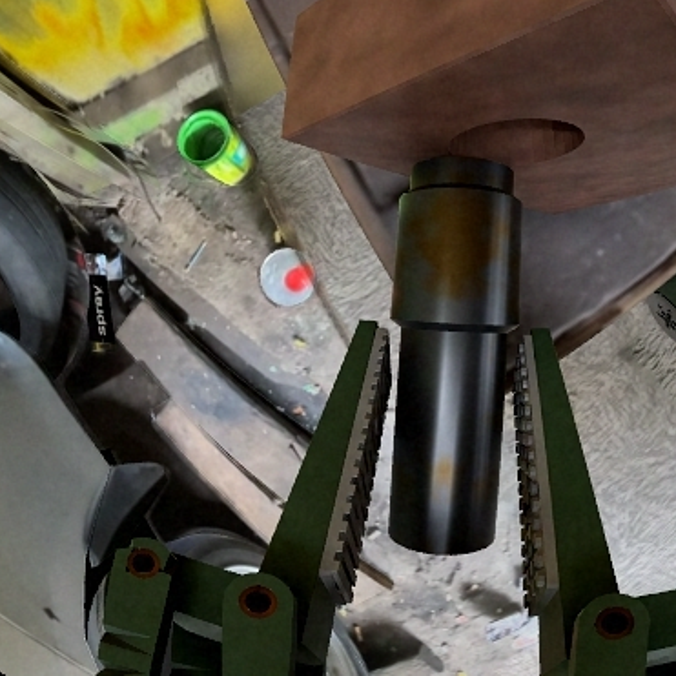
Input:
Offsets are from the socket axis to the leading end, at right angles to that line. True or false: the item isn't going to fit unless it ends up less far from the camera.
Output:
True

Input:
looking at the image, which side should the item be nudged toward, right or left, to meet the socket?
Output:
right

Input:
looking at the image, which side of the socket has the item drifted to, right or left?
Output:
left

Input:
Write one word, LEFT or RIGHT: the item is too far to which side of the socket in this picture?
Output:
LEFT

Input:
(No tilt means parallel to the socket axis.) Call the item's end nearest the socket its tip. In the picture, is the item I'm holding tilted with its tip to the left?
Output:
No

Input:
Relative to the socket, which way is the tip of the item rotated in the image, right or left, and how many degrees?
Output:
Right, 5 degrees
